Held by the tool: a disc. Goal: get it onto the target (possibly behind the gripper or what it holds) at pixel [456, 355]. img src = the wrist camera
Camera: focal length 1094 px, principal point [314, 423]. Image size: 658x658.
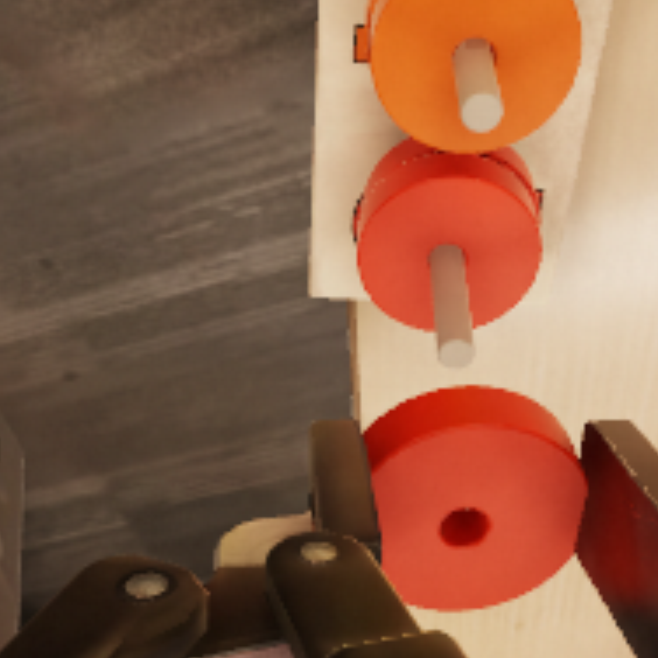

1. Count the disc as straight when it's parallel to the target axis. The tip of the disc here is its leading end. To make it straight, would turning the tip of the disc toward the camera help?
Yes
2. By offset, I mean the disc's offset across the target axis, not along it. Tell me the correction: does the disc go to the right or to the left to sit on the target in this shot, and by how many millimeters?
To the right, 2.1 millimeters
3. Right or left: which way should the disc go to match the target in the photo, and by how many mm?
Right, 2.1 mm
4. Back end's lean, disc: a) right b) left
a
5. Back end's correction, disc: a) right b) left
b
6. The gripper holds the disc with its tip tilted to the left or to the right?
The tip is tilted to the left.
